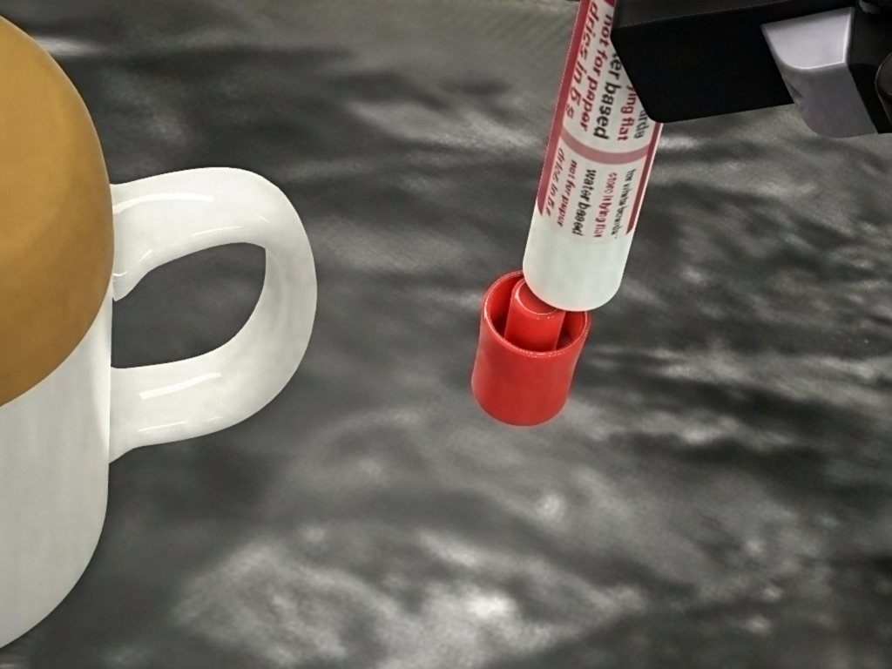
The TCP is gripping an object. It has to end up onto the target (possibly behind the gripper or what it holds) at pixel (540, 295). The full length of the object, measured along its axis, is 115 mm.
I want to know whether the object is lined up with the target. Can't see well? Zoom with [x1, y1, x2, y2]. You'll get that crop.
[510, 160, 710, 360]
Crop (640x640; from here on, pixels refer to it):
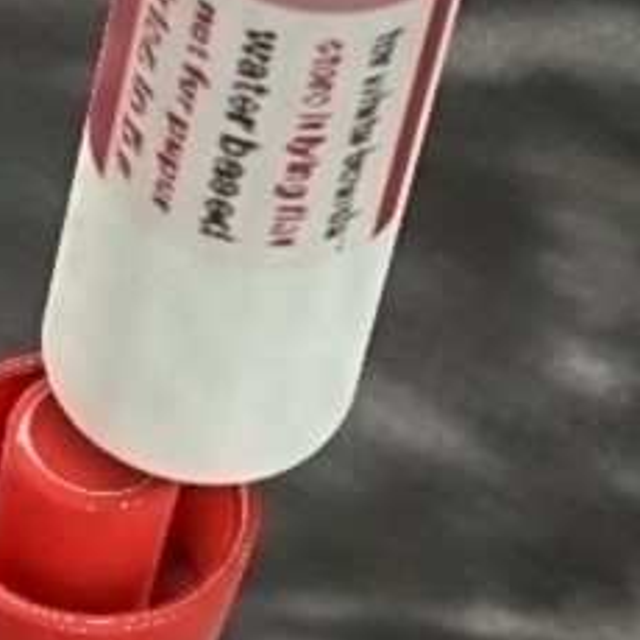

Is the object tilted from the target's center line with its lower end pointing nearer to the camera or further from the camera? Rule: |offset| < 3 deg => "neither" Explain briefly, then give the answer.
If it were straight, the object would be seen about 38° from end-on
It's seen about 38° from end-on
Its rear end leans 38 - 38 = 0°
Answer: neither

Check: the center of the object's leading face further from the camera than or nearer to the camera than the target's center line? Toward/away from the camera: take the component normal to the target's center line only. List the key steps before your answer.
Lower end at (197, 362), target at (98, 435)
Gap along the axis ≈ 2.1 mm
Pushed straight on, it lands at (191, 386)
Its miss has a component of 69.1 px further from the camera
Scale that way ≈ 15.0 px/mm
Offset = 69.1 / 15.0 = 4.6 mm
Answer: Further

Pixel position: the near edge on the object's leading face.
(168, 486)

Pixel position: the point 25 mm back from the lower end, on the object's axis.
(268, 67)

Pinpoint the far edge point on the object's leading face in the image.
(225, 241)

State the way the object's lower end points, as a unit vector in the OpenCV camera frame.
[-0.12, 0.59, 0.80]

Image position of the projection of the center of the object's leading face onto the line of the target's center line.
(104, 412)

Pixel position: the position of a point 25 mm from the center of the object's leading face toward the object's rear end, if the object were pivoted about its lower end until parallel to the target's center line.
(267, 70)
